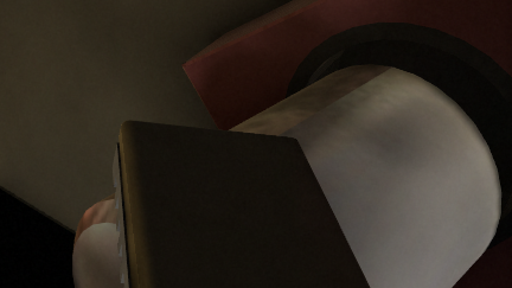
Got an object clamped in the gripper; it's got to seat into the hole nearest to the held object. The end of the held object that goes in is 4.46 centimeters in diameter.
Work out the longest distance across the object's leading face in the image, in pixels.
236 px
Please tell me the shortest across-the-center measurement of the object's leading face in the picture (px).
177 px
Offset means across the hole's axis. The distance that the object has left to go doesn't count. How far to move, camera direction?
1 mm toward the camera.
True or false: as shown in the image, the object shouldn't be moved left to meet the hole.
False
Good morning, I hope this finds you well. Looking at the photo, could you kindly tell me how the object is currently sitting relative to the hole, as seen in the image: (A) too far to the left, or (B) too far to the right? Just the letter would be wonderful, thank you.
B
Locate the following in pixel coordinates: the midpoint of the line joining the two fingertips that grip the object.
[169, 284]
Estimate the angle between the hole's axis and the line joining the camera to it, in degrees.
37°
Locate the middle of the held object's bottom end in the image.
[389, 172]
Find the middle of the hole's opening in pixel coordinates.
[401, 149]
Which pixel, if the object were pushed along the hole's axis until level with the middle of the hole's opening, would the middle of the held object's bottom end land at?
[403, 154]
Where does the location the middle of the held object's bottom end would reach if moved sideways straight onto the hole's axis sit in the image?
[388, 167]
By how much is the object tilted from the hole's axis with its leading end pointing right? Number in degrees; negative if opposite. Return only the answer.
11
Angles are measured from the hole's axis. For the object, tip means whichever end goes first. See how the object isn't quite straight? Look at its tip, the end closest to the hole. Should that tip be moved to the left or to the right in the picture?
Left
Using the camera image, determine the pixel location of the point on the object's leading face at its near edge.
[448, 90]
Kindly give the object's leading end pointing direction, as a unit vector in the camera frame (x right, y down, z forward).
[0.69, -0.41, 0.60]
